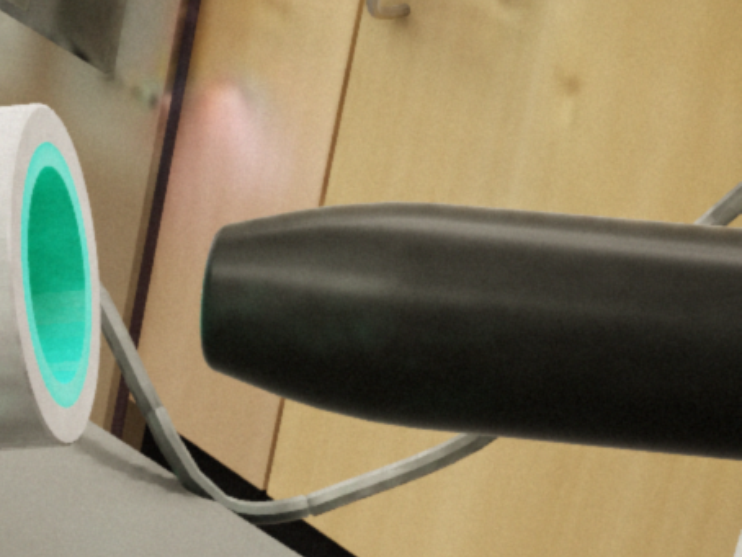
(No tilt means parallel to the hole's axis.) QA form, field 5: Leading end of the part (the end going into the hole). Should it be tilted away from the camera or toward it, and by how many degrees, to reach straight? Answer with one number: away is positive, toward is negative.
3°
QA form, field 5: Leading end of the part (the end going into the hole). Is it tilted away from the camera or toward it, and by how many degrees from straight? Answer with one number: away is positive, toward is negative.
-3°
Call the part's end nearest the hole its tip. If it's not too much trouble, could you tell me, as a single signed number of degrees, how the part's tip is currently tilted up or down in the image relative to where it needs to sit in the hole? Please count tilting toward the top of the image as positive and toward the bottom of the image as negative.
+9°
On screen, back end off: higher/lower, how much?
Lower, 9°
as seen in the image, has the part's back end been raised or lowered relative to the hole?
it's been lowered.
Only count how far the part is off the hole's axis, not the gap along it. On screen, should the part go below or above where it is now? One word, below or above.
above
